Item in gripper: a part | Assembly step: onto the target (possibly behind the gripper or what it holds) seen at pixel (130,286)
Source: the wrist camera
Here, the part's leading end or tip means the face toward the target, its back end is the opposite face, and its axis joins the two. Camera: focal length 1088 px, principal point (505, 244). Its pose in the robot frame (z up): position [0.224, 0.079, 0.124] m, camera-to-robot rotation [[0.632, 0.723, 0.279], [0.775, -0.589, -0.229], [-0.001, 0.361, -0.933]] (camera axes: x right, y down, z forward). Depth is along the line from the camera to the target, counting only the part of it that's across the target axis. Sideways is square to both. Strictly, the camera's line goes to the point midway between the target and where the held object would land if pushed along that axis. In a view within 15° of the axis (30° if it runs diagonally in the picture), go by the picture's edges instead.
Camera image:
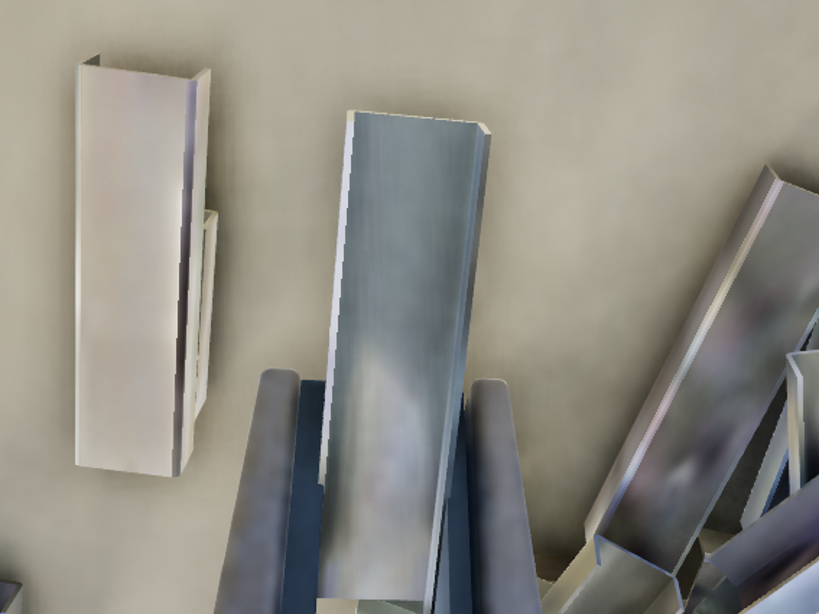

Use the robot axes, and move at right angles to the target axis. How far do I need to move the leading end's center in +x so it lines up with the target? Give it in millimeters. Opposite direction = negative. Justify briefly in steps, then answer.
Move right ≈ -27.9 mm, along [0.92, 0.38, 0.00]
Move away from the camera ≈ 12.8 mm, along [0.38, -0.92, 0.00]
x: -27.9 × 0.92 + 12.8 × 0.38 = -20.8 mm
=> -20.8
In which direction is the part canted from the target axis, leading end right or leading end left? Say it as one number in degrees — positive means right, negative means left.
-4
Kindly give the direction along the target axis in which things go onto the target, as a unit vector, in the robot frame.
[0.00, 0.00, -1.00]
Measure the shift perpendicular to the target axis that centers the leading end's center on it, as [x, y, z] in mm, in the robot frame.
[-20.9, -22.5, 0.0]
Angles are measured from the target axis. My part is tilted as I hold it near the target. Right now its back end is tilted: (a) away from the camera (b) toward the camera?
b
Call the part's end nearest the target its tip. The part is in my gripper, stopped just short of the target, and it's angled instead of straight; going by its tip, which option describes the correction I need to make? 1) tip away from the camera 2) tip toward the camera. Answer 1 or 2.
2
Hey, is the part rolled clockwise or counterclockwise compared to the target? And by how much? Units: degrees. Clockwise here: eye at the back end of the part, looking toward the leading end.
counterclockwise, 1 degree
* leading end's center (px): (391, 370)
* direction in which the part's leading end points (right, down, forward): [-0.14, -0.27, 0.95]
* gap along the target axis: 16.2 mm
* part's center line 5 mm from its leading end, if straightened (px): (386, 395)
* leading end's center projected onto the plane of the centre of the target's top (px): (405, 302)
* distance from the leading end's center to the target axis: 30.7 mm
